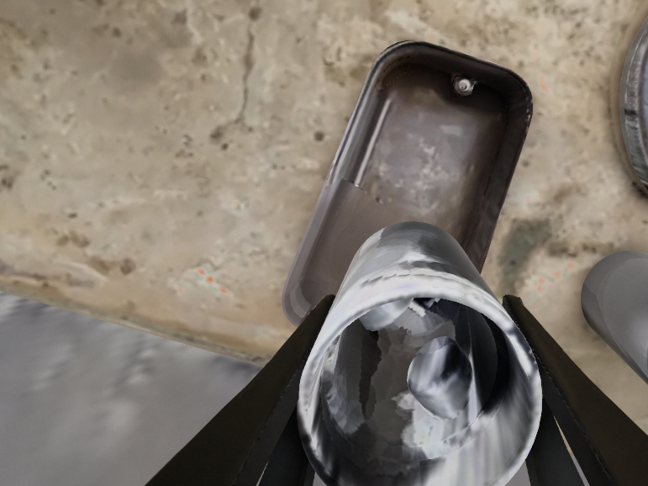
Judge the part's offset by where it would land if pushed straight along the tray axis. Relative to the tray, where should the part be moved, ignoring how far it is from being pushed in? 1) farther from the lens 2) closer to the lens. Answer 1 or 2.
2
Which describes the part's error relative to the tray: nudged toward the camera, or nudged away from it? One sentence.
It's nudged away from the camera.
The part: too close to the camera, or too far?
Too far
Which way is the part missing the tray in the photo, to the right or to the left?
It's missing it to the right.
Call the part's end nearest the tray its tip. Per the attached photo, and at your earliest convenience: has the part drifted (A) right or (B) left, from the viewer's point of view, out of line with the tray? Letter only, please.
A
